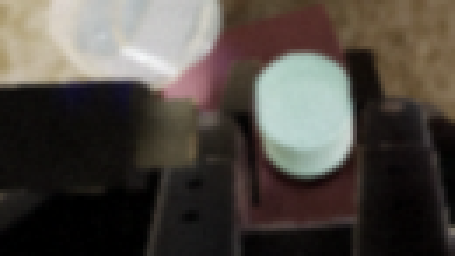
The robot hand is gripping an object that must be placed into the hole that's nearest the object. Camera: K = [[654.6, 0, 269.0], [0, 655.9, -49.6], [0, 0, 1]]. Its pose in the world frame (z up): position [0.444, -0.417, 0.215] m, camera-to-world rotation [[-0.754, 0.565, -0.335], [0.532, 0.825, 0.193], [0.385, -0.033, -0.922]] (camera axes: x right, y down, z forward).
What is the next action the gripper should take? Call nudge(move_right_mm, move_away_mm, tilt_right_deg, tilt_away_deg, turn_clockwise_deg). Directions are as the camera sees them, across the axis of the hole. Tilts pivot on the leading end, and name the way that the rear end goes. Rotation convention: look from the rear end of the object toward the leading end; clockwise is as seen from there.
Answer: nudge(-0.7, 0.2, 6, -2, 0)
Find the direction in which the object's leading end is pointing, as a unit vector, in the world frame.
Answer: [0.00, 0.70, -0.71]
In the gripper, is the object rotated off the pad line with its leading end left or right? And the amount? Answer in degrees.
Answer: 0°
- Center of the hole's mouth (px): (304, 138)
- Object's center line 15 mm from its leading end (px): (303, 107)
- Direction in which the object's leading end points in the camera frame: [0.10, 0.60, 0.79]
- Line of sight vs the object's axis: 22°
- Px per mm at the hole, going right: 3.7
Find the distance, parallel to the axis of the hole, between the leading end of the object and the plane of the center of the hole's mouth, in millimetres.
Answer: Hard to tell from this far: roughly 4 to 24 mm. A closer look would settle it.
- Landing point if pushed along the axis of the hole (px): (306, 138)
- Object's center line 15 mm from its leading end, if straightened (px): (309, 110)
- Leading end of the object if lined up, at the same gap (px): (304, 129)
